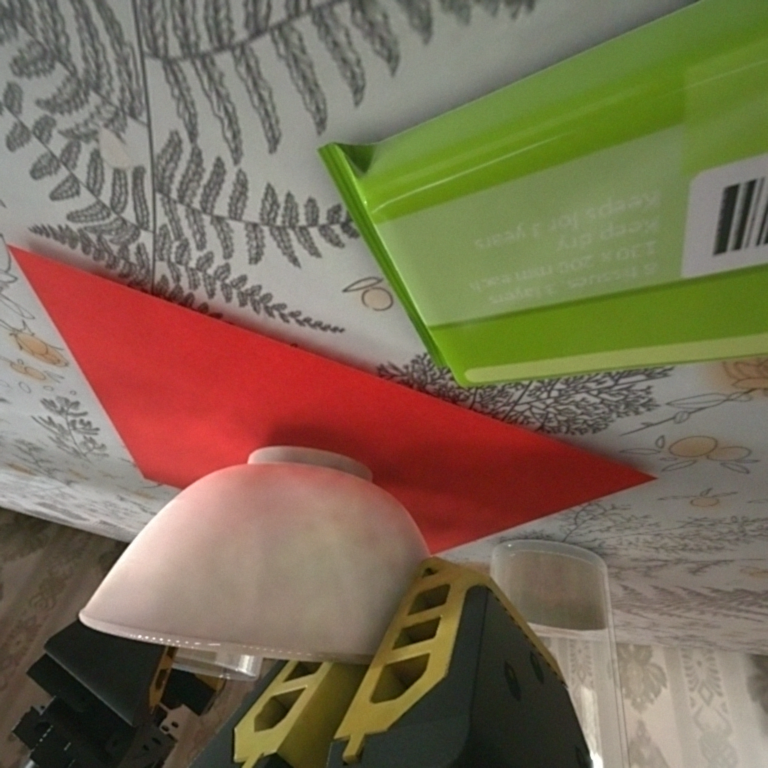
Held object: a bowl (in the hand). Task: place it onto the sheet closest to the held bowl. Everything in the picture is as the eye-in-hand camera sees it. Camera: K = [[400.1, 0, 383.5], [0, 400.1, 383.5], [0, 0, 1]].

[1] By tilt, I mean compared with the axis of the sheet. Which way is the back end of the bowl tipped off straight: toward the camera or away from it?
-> The back end is tipped away from the camera.
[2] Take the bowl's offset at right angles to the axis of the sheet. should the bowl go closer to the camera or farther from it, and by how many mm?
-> farther from the camera, 30.6 mm
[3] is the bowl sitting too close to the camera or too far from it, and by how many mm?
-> too close to the camera, 30.6 mm
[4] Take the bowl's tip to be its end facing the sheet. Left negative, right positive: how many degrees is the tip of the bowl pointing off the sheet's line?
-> -7°
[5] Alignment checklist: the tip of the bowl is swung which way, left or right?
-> left
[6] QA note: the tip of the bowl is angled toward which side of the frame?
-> Left
